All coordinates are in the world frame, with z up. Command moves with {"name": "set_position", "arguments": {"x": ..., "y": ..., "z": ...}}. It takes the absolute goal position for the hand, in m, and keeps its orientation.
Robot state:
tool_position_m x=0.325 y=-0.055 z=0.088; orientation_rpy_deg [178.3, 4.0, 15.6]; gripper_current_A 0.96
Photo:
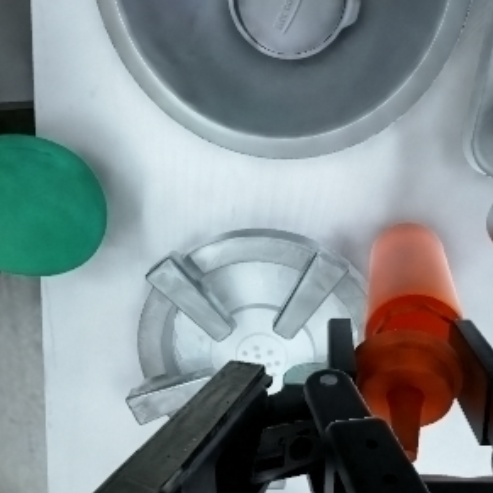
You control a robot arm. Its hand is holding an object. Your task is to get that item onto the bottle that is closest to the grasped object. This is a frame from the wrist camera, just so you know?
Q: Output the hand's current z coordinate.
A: 0.088 m
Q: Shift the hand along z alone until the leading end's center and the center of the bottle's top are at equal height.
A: {"name": "set_position", "arguments": {"x": 0.325, "y": -0.055, "z": 0.074}}
